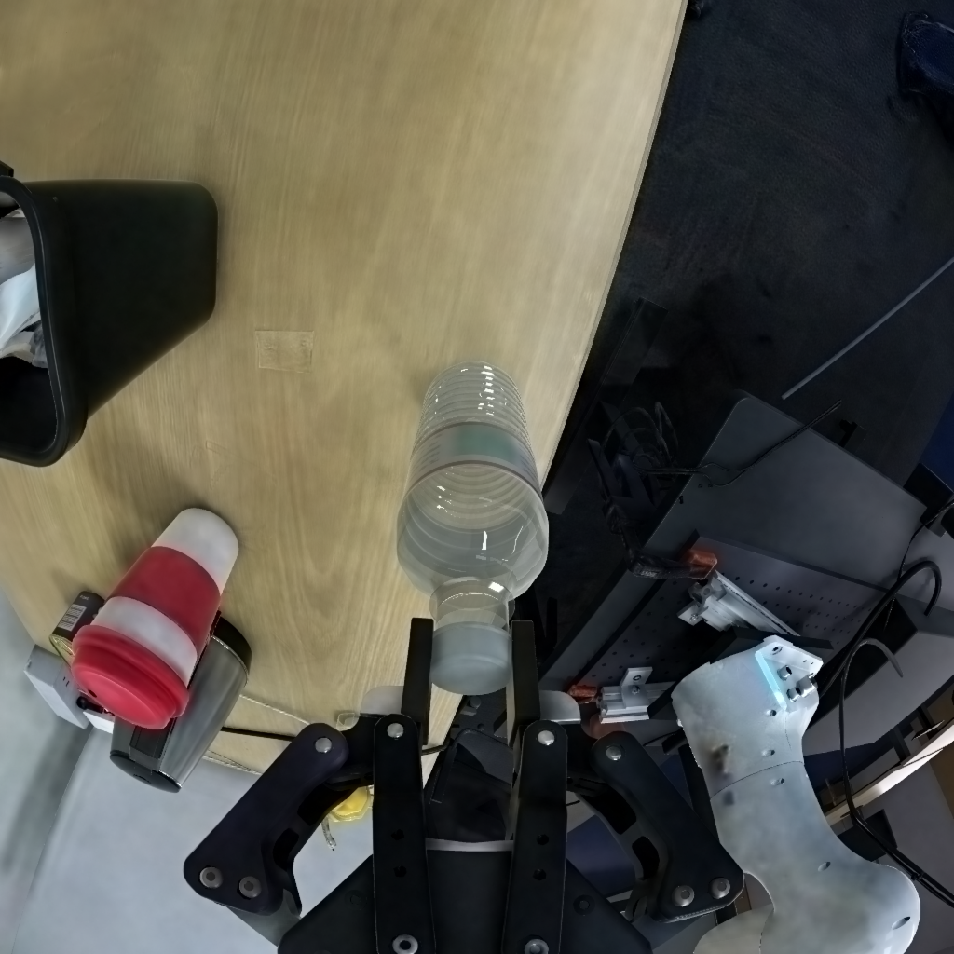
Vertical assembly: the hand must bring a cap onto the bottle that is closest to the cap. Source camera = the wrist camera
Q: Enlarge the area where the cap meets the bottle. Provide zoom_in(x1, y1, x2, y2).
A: zoom_in(400, 560, 550, 710)
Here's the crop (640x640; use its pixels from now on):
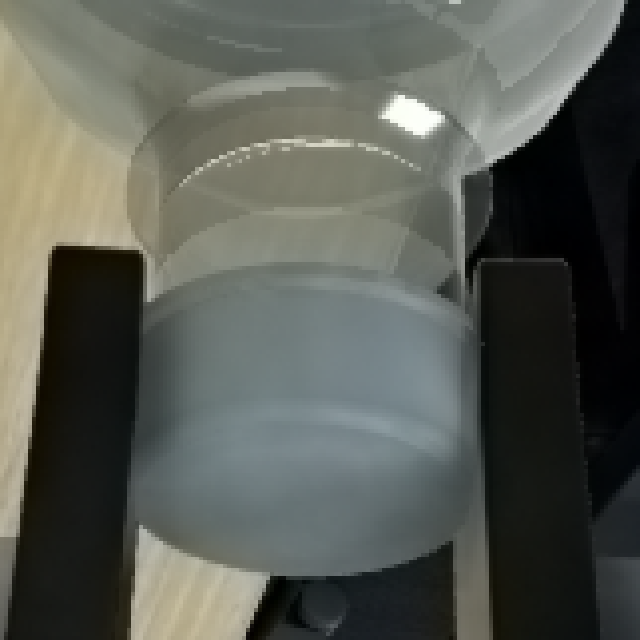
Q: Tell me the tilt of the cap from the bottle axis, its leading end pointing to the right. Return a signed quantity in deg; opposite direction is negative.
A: 1
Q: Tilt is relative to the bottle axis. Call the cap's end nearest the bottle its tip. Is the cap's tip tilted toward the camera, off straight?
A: Yes.
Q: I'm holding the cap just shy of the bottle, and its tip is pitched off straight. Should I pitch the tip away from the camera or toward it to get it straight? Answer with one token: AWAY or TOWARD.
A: AWAY
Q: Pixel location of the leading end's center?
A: (304, 367)
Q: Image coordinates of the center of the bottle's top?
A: (309, 240)
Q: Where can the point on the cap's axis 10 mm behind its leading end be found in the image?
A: (301, 478)
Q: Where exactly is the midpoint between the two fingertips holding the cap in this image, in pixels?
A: (304, 334)
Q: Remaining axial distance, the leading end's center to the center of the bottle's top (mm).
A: 13 mm
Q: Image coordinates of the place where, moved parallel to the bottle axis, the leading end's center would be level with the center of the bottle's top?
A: (304, 237)
